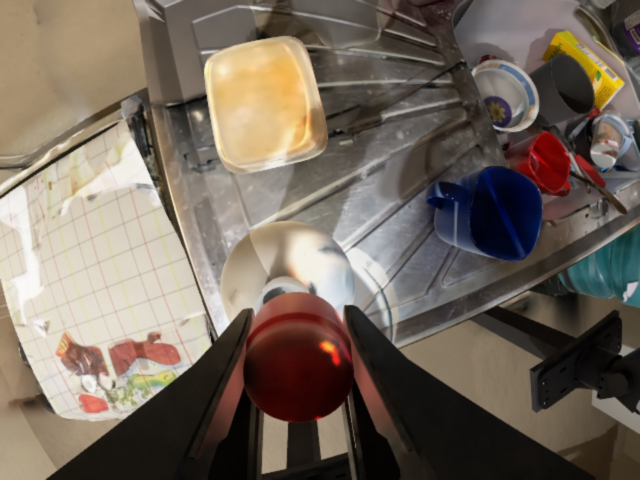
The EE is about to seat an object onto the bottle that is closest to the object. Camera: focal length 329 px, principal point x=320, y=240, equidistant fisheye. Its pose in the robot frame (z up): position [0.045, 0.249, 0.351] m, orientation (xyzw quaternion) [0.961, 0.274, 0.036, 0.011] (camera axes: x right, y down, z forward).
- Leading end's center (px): x=297, y=334
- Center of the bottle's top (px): x=284, y=310
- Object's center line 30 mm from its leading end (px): x=298, y=382
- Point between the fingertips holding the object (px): x=297, y=325
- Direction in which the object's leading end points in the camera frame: [-0.07, -0.09, 0.99]
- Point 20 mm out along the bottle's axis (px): x=281, y=326
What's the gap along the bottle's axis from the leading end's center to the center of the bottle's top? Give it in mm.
Unclear when looking along the axis: probably 26 to 40 mm. A side view would help.
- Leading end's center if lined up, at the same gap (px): x=280, y=334
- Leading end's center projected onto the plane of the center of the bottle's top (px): x=298, y=311
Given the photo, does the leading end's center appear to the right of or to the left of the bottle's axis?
Right
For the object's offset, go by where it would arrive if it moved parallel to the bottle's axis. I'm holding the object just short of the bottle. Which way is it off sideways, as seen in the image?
Right.
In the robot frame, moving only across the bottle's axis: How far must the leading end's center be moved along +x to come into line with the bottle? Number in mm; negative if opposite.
-5
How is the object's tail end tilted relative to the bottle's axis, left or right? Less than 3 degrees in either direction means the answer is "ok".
ok
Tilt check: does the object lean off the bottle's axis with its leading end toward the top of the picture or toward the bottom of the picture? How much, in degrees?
Up, 2.6 degrees
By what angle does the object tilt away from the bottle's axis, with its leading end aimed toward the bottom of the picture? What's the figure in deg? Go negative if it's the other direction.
-2.6
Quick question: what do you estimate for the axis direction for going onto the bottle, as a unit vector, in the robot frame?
[0.00, 0.00, -1.00]
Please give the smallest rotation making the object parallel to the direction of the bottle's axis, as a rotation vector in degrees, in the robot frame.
[-2, -2, 0]
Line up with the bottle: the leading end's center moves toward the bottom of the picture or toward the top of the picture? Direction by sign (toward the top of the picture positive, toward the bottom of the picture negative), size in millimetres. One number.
0
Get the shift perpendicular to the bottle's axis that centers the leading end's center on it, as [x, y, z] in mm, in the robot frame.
[-4.7, -2.8, 0.0]
